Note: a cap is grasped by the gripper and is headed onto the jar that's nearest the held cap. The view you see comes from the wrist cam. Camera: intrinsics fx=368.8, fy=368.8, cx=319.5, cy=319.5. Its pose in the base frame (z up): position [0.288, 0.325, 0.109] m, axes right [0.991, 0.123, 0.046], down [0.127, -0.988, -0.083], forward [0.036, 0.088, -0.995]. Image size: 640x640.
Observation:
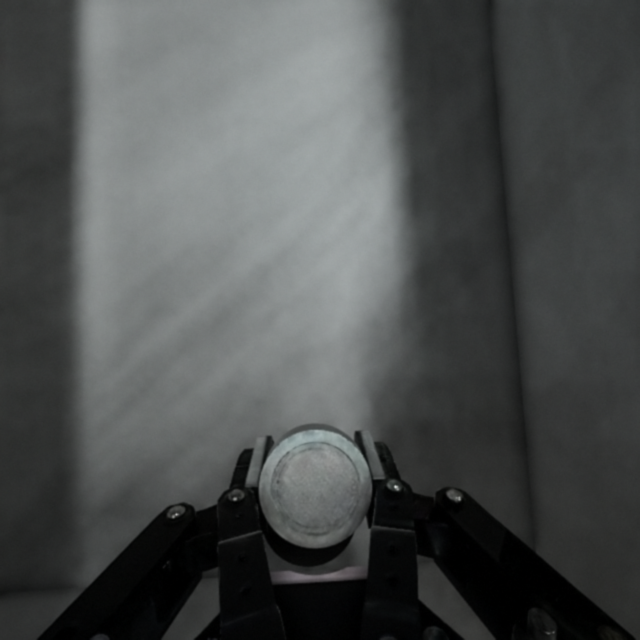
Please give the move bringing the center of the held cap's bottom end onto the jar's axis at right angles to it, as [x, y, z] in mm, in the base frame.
[0.6, -20.7, 0.0]
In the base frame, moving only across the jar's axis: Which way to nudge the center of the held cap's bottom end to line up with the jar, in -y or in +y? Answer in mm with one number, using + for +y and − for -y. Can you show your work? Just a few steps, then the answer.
Move right ≈ -3.3 mm, along [0.98, 0.19, 0.00]
Move away from the camera ≈ 20.4 mm, along [0.19, -0.98, 0.00]
y: -3.3 × 0.19 + 20.4 × -0.98 = -20.6 mm
So: -20.6
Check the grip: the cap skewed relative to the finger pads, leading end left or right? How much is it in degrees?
0°
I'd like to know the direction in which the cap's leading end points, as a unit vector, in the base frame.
[0.01, -0.01, -1.00]
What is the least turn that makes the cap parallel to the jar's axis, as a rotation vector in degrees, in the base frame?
[0, 1, 0]
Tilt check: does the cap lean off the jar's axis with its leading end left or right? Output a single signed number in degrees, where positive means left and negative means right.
-1
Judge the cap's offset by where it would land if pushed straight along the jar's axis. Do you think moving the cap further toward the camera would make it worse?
Yes
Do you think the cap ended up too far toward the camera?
Yes
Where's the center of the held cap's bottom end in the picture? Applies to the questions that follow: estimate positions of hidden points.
[315, 476]
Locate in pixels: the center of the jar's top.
[309, 516]
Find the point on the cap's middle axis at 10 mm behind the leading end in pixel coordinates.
[315, 485]
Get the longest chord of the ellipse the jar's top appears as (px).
101
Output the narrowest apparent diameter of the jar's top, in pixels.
95
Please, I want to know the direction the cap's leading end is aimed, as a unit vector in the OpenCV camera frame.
[-0.03, 0.09, 1.00]
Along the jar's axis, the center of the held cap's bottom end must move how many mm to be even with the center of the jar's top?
13.4 mm
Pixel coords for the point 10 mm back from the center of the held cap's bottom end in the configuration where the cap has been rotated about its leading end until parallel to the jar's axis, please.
[316, 486]
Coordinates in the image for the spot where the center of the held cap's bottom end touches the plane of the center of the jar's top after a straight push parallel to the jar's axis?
[314, 465]
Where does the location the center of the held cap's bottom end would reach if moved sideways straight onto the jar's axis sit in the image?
[310, 532]
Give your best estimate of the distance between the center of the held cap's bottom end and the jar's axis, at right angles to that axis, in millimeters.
20.7
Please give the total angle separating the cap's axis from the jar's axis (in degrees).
1
